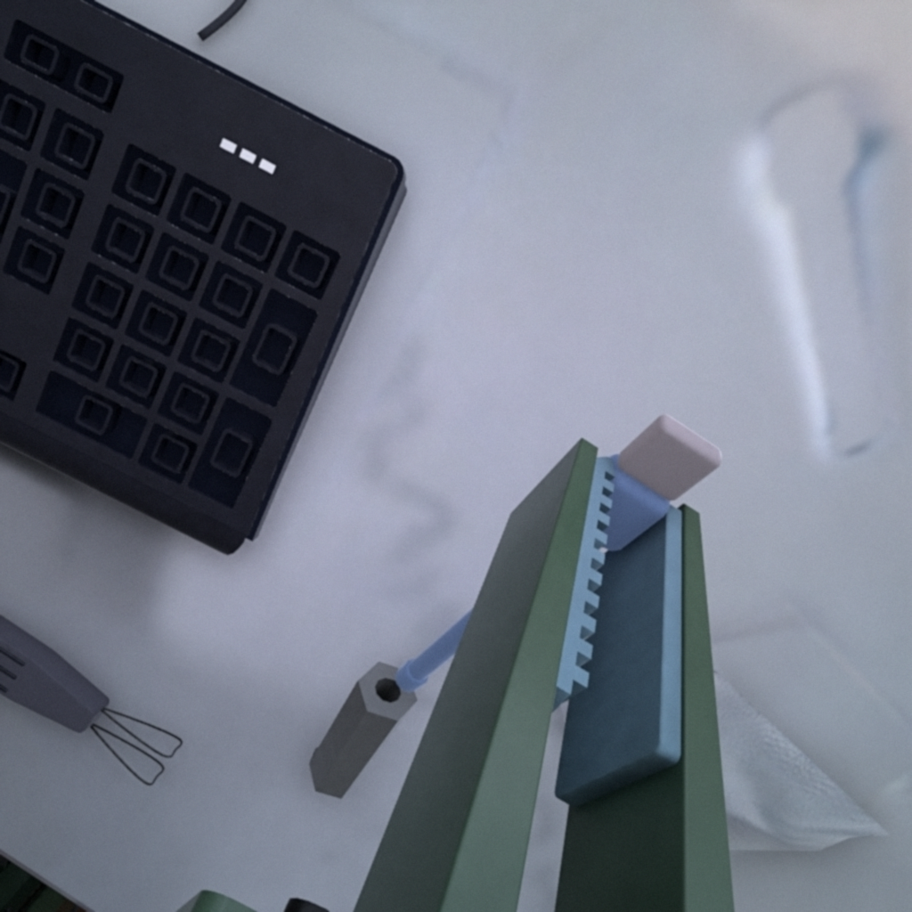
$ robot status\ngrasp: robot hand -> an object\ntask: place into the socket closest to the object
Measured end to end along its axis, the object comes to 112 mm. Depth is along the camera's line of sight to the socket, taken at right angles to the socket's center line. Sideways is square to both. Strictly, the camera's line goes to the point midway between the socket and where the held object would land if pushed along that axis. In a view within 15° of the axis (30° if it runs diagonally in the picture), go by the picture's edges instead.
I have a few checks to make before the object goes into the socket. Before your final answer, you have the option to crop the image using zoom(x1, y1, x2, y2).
zoom(310, 600, 500, 790)
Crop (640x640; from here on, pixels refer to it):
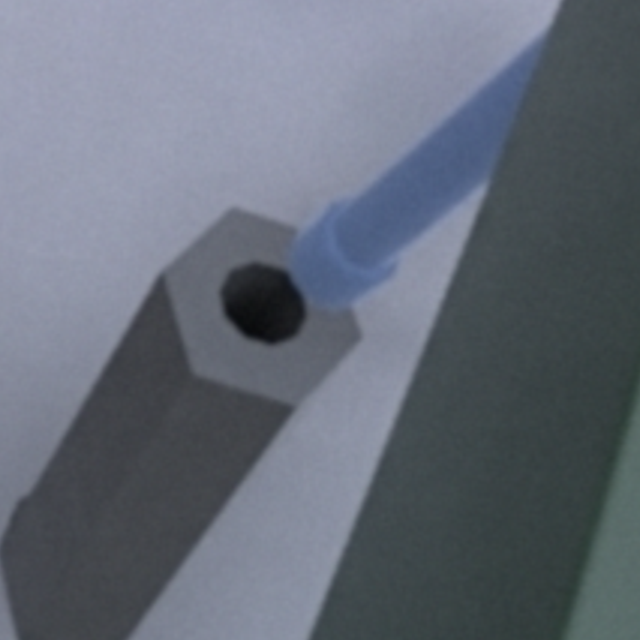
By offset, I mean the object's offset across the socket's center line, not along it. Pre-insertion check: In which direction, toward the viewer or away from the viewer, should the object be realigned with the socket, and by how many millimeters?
Away from the viewer, 4.6 mm
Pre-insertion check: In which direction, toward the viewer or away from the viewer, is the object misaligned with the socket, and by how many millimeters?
Toward the viewer, 4.6 mm
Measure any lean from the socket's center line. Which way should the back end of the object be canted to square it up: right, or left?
It should be canted left.
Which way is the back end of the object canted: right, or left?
It's canted right.
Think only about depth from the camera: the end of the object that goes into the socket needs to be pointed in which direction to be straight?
Toward the camera
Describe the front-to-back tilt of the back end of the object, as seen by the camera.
Leaning toward the camera
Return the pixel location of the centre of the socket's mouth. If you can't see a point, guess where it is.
(263, 303)
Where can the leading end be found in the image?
(325, 270)
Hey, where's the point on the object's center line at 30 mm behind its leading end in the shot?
(484, 135)
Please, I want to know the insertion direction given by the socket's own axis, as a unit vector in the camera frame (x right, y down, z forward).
[-0.38, 0.70, 0.61]
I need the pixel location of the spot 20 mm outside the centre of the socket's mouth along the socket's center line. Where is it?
(338, 189)
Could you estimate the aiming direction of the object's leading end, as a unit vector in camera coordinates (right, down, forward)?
[-0.44, 0.57, 0.69]
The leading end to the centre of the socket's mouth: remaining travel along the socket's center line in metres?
0.0167 m
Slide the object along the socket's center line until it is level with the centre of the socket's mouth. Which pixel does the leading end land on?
(262, 362)
